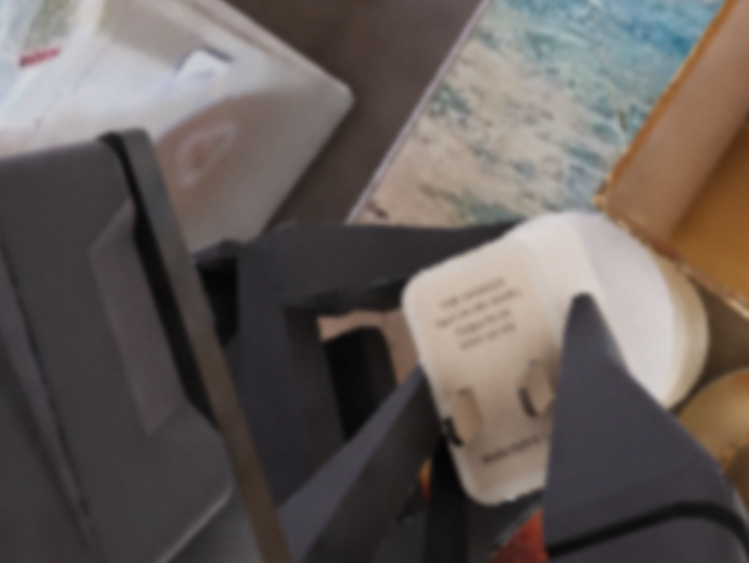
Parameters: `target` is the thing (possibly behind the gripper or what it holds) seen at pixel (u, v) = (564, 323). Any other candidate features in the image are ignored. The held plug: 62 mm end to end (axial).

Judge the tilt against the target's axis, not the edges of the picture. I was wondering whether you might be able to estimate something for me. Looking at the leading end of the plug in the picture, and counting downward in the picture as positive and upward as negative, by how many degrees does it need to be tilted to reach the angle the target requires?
+10°
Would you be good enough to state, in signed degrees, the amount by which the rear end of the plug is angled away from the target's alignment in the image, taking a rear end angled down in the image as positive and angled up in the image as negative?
+10°
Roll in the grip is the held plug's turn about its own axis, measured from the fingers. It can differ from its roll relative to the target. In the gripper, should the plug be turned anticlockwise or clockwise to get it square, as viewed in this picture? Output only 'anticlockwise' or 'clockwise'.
clockwise
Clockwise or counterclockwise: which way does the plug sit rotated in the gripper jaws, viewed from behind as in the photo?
Counterclockwise
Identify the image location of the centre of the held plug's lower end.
(551, 322)
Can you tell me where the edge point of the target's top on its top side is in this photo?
(563, 211)
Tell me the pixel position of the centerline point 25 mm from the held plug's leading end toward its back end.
(527, 343)
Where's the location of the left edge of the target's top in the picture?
(460, 324)
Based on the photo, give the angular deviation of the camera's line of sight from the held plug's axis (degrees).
14°
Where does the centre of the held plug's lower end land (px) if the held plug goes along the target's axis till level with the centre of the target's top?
(565, 324)
